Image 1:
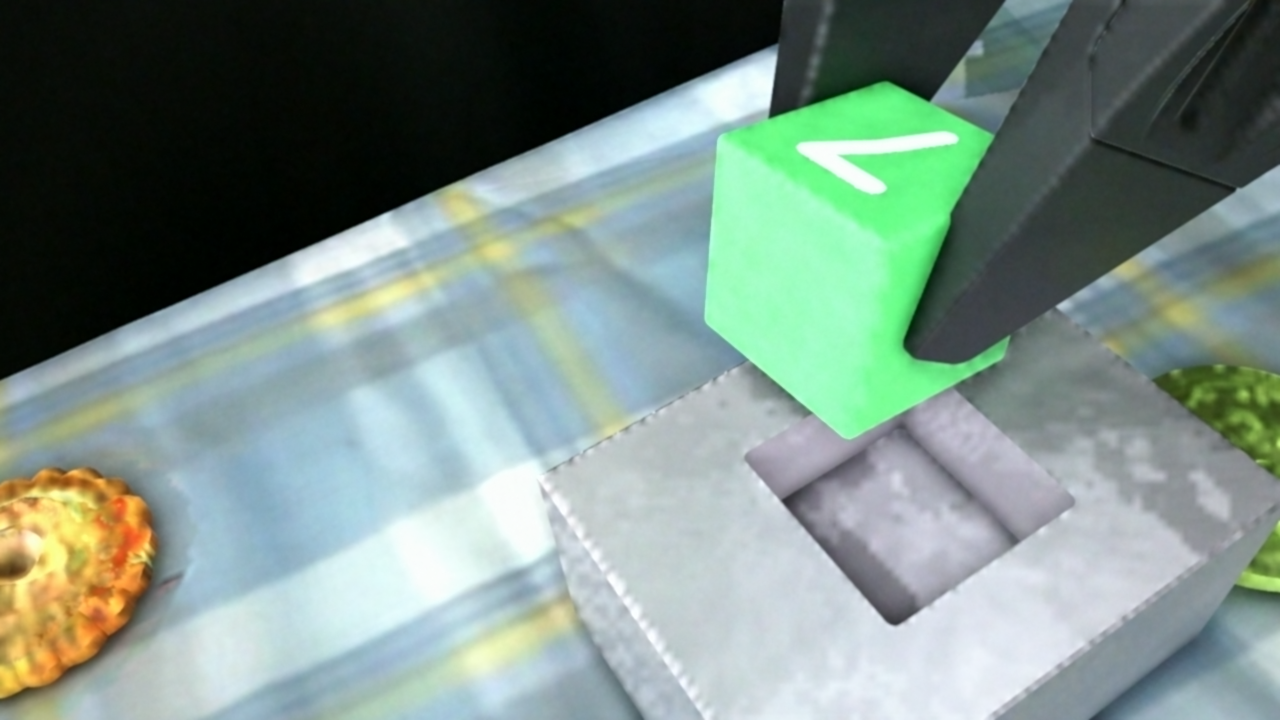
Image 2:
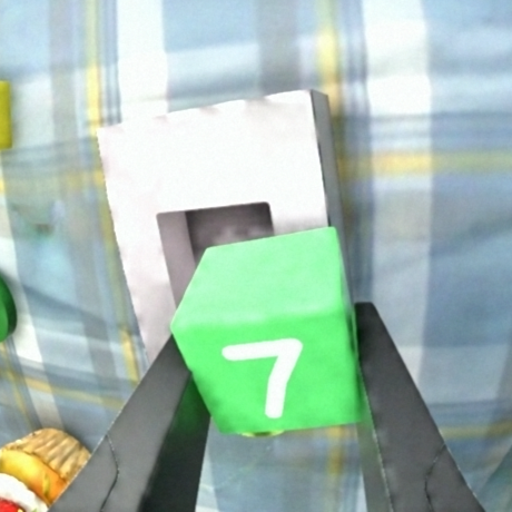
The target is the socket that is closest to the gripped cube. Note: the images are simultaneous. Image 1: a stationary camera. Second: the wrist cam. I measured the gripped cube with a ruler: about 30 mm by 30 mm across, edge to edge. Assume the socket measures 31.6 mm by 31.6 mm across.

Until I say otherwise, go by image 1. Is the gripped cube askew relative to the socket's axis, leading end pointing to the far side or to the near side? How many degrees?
near side, 11 deg
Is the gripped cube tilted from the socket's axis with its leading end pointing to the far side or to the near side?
near side
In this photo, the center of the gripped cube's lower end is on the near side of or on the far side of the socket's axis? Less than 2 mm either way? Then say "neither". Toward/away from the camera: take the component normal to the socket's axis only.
far side
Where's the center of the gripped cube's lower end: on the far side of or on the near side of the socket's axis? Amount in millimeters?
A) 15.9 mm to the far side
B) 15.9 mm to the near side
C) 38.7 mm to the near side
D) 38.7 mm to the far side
A
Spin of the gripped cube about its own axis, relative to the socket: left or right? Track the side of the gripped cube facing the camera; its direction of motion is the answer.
right
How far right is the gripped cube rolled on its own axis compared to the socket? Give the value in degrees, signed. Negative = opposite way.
3
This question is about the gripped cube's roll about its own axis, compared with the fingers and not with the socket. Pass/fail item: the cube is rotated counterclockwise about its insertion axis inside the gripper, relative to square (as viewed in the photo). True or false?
True
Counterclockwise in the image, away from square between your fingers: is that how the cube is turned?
Yes
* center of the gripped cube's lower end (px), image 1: (850, 341)
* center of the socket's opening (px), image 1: (904, 478)
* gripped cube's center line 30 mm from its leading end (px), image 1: (886, 150)
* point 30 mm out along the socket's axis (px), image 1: (932, 330)
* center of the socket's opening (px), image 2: (220, 266)
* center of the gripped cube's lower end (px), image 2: (283, 292)
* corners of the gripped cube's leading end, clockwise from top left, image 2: (205, 246), (335, 224), (355, 331), (240, 347)
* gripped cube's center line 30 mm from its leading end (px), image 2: (272, 381)
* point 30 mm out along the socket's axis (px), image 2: (172, 315)
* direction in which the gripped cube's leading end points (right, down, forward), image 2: [0.07, -0.34, 0.94]
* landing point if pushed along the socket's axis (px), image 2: (290, 279)
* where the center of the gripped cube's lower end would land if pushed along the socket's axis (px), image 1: (847, 378)
